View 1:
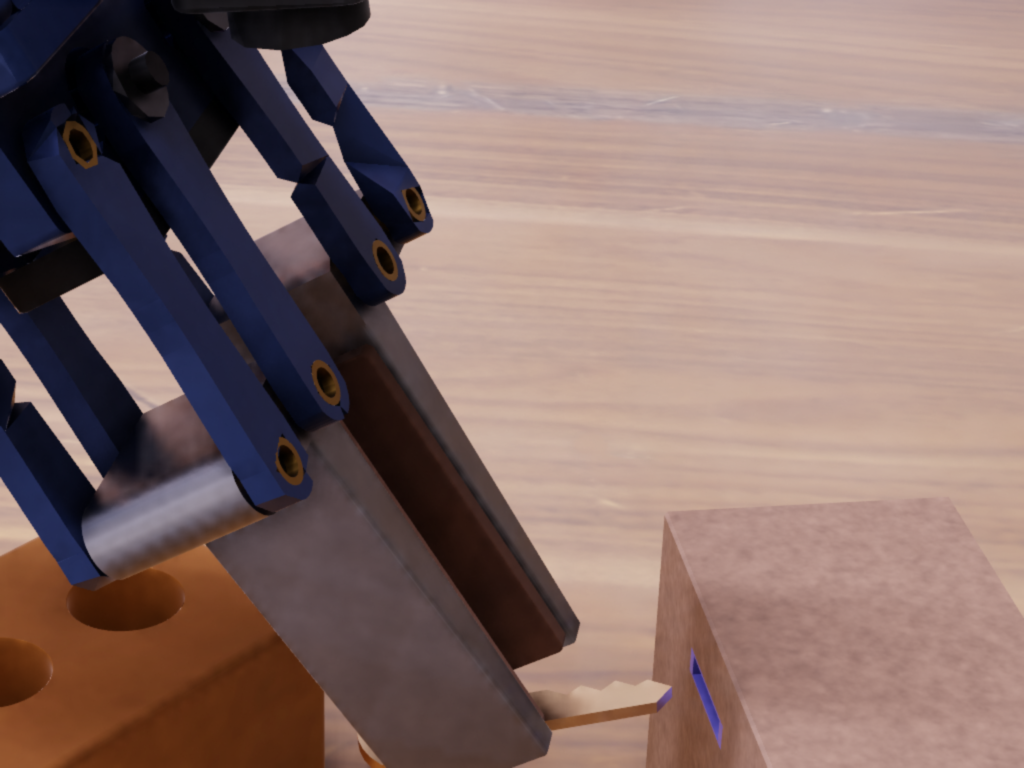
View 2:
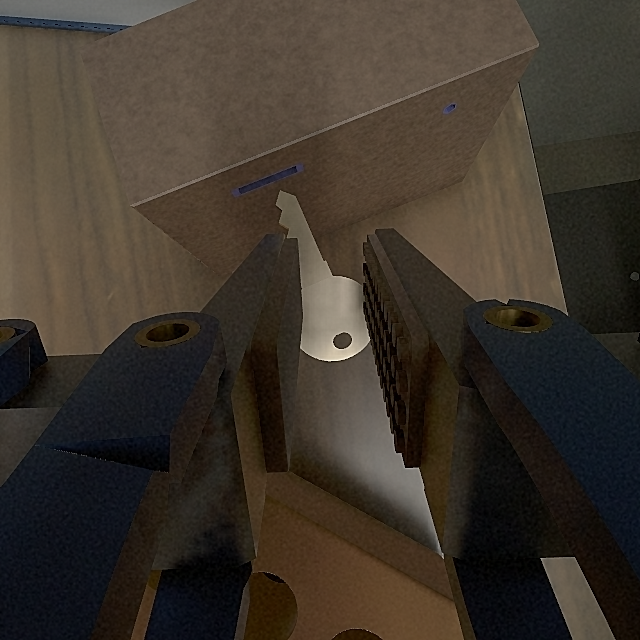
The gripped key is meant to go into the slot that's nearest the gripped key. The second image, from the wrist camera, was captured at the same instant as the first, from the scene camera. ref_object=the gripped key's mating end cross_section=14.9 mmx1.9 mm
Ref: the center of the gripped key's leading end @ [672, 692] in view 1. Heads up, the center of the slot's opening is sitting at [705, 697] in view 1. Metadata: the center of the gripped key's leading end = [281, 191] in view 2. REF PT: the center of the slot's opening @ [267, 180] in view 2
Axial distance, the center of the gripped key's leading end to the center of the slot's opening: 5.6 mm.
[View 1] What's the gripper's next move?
Swing the gripped key's back end 5 degrees toward the top of the picture and 3 degrees nearer to the camera, pivoting on its leading end. Shift the gripped key 1.0 mm toward the bottom of the picture and 3.4 mm further from the camera. Then guide it straight in.
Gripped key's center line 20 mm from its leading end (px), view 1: [535, 713]
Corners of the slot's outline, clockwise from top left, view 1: [694, 655], [719, 721], [717, 740], [692, 674]
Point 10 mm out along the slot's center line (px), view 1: [638, 701]
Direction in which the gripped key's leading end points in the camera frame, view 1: [0.98, -0.13, 0.12]
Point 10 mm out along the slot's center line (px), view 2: [280, 213]
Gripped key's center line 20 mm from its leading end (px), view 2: [310, 263]
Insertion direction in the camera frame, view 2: [-0.36, -0.92, 0.16]
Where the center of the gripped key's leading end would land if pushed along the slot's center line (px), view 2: [273, 172]
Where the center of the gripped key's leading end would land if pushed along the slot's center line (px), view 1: [710, 689]
